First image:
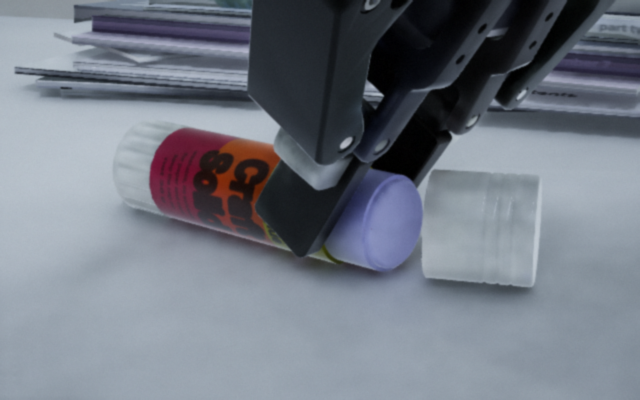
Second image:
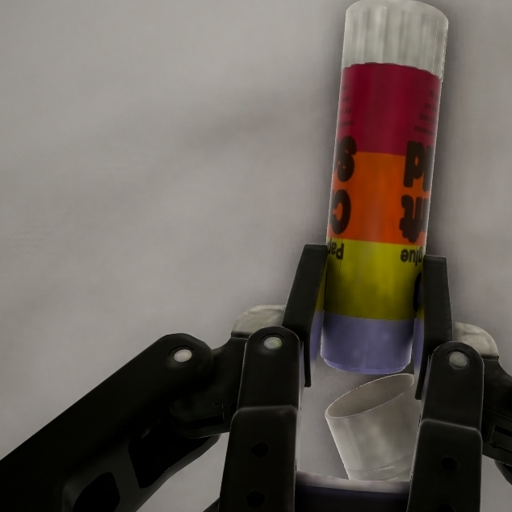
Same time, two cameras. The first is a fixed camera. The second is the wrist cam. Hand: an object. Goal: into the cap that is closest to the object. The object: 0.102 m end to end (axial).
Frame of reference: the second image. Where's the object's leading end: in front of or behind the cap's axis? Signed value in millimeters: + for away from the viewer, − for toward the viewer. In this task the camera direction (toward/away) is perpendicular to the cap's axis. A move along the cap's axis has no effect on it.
1.4
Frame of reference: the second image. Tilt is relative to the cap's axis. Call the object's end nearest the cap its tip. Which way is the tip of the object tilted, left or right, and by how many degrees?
Left, 26 degrees
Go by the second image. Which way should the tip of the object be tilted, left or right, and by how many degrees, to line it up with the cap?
Right, 26 degrees
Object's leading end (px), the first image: (398, 224)
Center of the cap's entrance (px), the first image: (429, 223)
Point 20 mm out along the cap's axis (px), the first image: (356, 217)
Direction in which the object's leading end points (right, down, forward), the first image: [0.76, 0.18, -0.62]
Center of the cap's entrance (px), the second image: (370, 394)
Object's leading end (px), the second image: (364, 364)
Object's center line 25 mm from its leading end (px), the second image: (372, 280)
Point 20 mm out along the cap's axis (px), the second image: (346, 332)
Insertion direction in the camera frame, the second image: [0.35, 0.93, 0.05]
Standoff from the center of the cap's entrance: 8.9 mm
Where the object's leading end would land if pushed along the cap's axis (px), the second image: (375, 391)
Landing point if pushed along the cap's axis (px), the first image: (430, 227)
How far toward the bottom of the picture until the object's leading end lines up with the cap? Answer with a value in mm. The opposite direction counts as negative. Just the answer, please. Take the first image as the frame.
-1.0
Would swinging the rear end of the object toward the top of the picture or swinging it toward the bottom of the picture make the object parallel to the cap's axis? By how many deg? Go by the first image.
8° down
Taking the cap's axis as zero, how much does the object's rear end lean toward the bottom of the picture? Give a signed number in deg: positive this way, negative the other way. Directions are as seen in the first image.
-8
